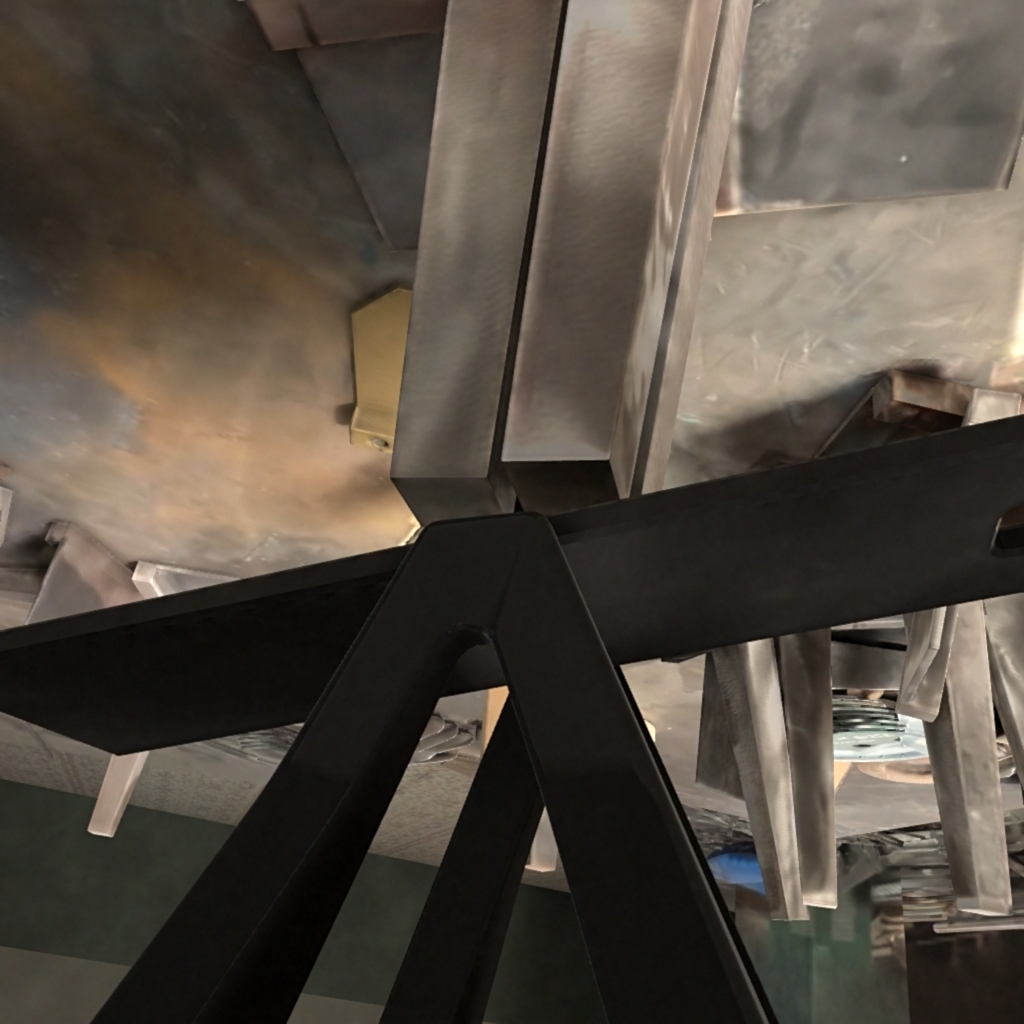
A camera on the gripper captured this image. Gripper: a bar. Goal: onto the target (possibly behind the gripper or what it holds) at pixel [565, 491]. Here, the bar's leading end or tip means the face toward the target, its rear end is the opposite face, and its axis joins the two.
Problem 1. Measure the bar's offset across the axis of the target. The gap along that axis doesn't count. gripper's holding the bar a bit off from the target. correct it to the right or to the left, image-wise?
to the right
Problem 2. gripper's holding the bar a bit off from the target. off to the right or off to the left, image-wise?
to the left
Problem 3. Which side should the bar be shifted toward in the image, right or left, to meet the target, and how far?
Right, 4 mm
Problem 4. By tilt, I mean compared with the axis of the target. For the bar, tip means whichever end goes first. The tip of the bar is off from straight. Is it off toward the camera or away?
away
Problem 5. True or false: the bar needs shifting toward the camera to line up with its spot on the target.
False
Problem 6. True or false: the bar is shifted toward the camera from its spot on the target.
True
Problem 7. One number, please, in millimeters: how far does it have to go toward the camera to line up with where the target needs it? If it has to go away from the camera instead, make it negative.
-4 mm
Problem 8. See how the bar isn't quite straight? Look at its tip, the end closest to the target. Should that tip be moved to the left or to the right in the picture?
Right
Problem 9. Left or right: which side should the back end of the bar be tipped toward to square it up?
Left
